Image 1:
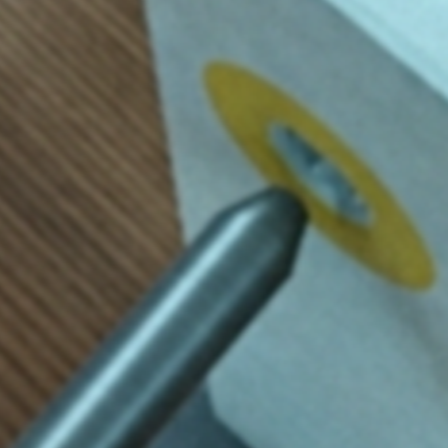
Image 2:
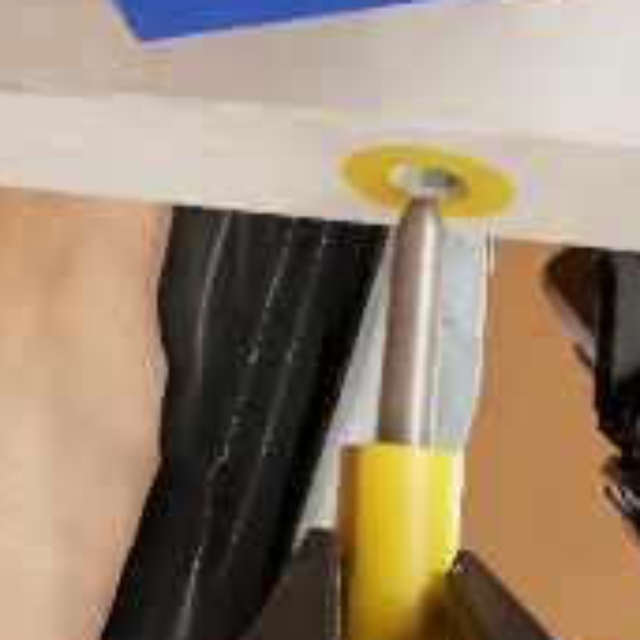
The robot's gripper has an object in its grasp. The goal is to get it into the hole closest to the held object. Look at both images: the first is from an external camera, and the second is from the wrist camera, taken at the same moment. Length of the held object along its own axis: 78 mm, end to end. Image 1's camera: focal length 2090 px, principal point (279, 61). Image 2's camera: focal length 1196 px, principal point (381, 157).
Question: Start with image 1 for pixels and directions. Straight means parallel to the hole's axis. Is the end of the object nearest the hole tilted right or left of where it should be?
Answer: left
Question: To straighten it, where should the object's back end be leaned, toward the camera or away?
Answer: It should be leaned away from the camera.
